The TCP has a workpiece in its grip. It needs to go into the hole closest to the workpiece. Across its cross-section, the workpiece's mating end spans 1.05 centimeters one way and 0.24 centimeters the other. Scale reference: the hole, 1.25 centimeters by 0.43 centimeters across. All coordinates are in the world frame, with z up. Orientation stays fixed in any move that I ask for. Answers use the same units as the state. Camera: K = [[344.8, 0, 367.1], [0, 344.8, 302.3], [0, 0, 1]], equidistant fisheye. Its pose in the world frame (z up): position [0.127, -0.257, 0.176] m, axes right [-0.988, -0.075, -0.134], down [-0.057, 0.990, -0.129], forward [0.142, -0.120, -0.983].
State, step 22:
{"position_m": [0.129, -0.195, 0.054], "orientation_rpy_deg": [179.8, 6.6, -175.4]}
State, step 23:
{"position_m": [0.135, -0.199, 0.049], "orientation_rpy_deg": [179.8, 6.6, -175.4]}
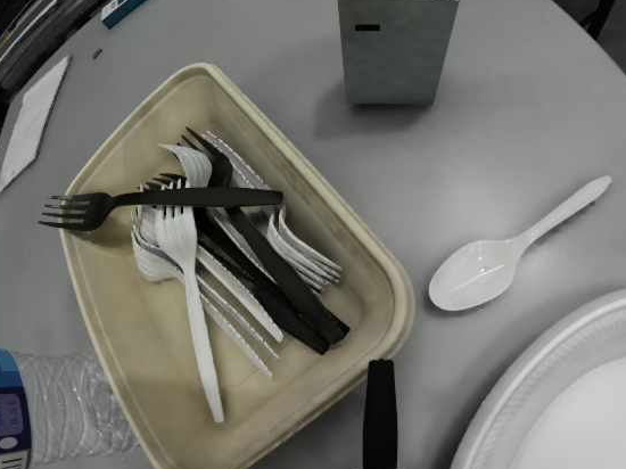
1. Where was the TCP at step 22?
[0.129, -0.195, 0.054]
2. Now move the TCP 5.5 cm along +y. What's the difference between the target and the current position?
[0.000, 0.055, 0.000]
